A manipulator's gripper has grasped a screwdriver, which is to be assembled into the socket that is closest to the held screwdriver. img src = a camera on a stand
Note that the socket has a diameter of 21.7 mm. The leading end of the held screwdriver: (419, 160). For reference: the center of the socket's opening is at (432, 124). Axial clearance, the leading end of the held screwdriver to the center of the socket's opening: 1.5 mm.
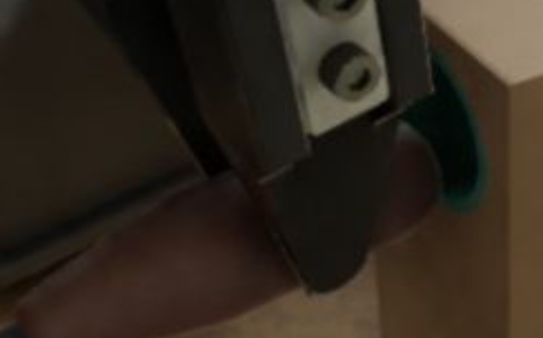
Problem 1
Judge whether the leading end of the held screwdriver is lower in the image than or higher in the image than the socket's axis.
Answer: lower

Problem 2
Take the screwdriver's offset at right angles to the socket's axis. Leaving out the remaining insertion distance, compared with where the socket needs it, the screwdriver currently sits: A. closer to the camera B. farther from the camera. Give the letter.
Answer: B

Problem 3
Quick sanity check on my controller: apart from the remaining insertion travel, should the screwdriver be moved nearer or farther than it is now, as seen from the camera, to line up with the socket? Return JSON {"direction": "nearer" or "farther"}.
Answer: {"direction": "nearer"}

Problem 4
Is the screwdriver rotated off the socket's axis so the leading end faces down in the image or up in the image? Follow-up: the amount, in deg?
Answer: up, 4°

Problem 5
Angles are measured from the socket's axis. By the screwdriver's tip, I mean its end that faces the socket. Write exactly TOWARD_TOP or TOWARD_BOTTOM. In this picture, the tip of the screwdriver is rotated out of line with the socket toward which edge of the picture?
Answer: TOWARD_TOP

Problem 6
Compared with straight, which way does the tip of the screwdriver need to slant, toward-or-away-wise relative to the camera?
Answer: Toward the camera

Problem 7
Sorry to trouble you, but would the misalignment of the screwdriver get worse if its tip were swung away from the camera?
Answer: Yes

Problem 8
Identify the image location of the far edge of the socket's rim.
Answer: (401, 136)

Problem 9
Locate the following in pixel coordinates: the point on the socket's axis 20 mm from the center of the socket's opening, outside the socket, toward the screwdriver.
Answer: (288, 174)

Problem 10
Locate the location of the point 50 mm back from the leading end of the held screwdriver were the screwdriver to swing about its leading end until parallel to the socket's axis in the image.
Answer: (24, 303)

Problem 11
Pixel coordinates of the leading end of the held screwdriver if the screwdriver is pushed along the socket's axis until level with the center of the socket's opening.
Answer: (429, 156)
